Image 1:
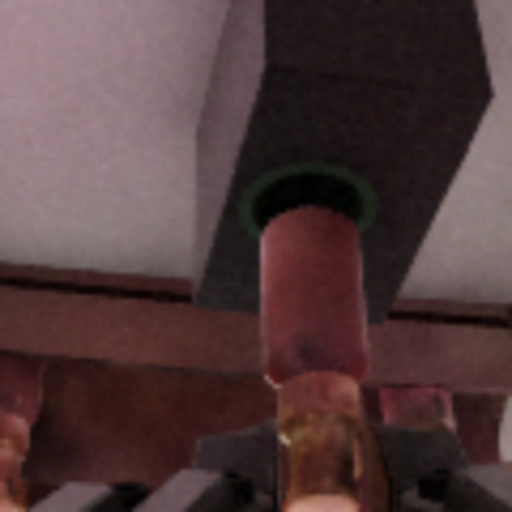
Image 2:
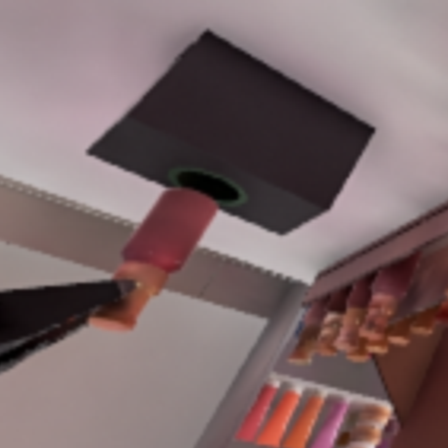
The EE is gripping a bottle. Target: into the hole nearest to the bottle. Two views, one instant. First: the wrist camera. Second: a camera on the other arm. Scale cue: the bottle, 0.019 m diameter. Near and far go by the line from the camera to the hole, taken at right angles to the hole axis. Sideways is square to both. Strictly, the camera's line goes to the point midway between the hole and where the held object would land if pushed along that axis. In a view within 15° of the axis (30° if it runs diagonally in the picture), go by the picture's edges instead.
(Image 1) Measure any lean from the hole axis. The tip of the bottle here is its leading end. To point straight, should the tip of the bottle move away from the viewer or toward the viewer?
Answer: away

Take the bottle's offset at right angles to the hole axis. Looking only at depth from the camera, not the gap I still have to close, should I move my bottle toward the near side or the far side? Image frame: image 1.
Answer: Toward the far side.
